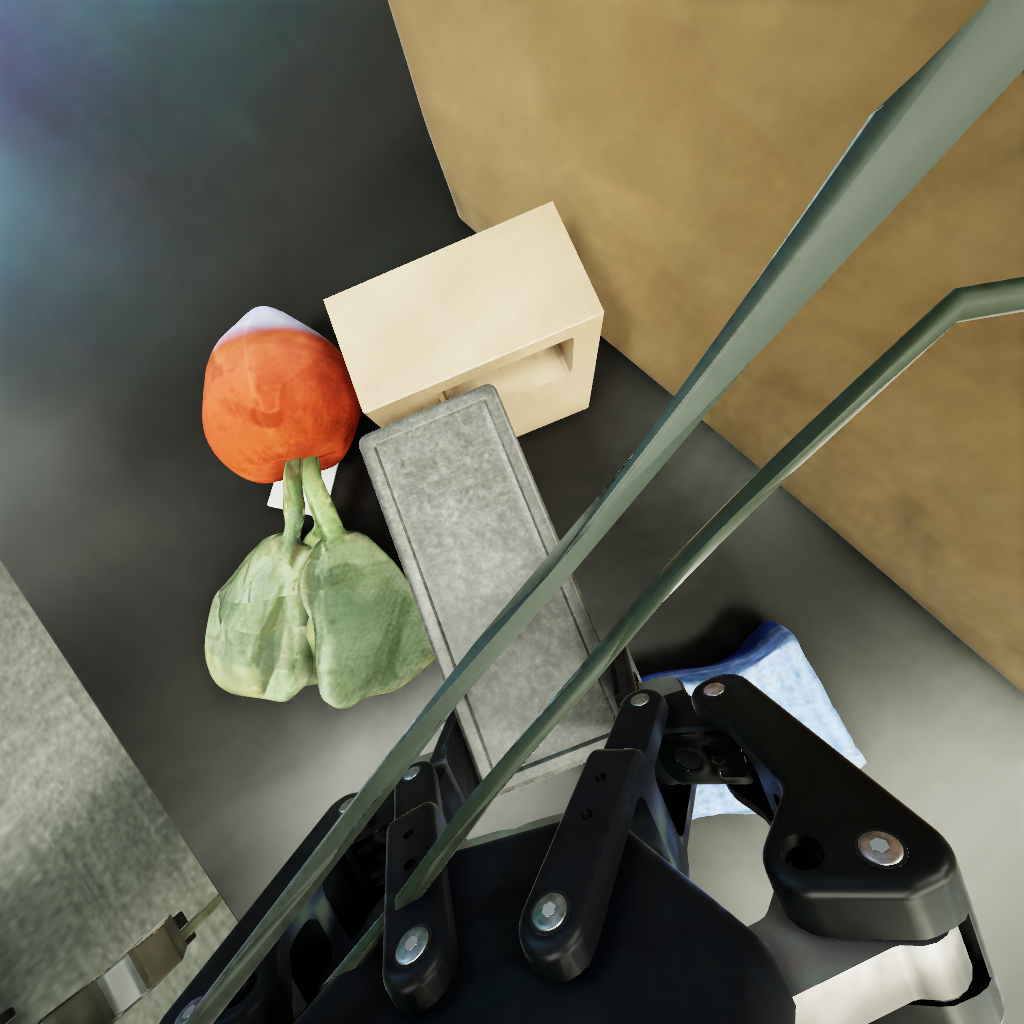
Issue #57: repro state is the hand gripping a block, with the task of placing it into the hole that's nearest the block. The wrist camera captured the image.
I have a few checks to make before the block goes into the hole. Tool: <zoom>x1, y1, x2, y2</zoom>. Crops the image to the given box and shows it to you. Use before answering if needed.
<zoom>100, 270, 690, 860</zoom>
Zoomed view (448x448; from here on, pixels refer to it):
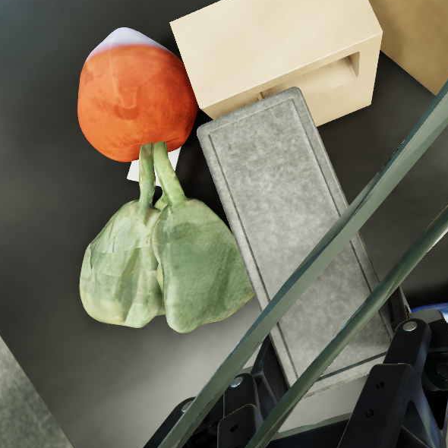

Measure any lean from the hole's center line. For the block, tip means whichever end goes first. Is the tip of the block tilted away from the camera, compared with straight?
No

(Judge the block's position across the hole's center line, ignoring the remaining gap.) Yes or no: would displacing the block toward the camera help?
No

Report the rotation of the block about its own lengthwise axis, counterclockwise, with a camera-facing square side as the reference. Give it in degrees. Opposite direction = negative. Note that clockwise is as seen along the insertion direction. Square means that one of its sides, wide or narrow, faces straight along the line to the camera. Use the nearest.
+7.1

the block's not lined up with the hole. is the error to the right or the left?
to the left

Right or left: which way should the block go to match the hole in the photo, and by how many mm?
Right, 33 mm

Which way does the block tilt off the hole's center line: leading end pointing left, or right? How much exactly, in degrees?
left, 0.5°
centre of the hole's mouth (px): [310, 85]
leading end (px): [253, 114]
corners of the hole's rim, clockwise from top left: [255, 94], [360, 50], [358, 78], [269, 115]
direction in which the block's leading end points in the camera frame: [-0.37, -0.92, 0.14]
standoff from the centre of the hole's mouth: 7 mm
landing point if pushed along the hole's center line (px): [248, 102]
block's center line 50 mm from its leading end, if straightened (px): [288, 206]
